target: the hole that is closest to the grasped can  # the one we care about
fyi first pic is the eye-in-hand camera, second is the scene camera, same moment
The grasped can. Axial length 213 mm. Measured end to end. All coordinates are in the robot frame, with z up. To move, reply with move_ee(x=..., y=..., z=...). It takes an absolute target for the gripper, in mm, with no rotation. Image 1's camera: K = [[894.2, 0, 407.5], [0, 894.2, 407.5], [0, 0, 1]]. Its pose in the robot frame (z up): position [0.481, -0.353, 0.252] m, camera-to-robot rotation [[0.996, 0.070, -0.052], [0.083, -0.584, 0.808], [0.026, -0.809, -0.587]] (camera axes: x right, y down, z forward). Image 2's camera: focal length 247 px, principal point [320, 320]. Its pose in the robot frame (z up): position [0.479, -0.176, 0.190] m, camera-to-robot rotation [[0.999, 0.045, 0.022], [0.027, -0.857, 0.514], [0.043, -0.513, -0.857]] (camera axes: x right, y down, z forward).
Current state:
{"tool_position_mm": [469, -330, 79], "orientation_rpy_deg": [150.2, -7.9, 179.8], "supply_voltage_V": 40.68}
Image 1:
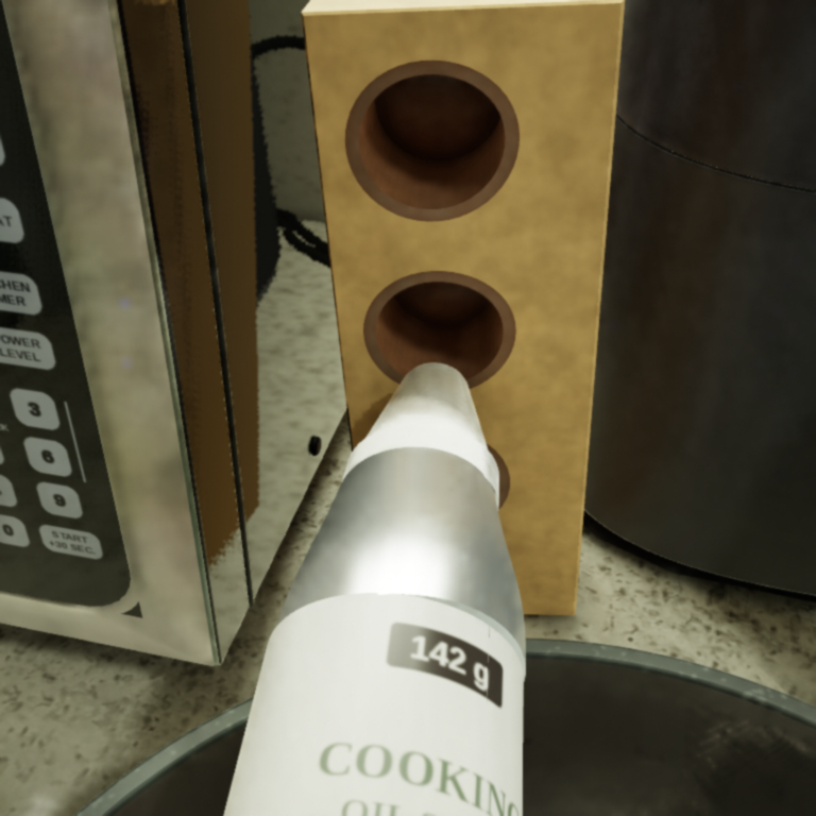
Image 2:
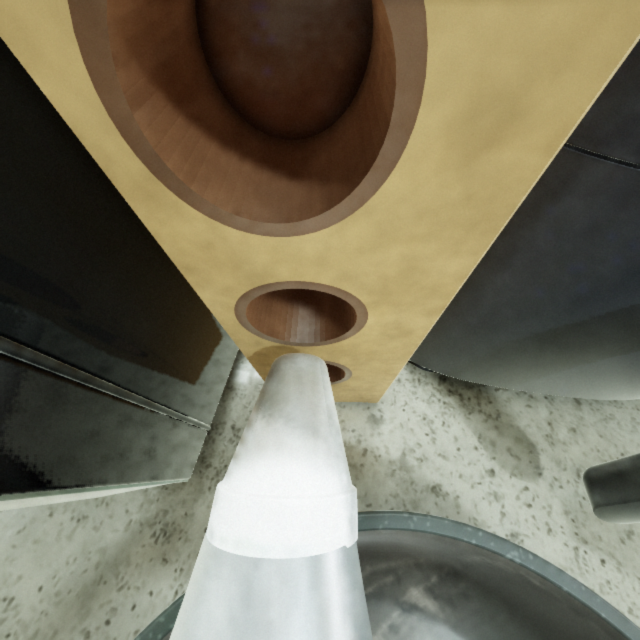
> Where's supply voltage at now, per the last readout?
40.68 V

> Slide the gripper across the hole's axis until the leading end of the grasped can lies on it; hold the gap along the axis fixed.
move_ee(x=469, y=-330, z=89)
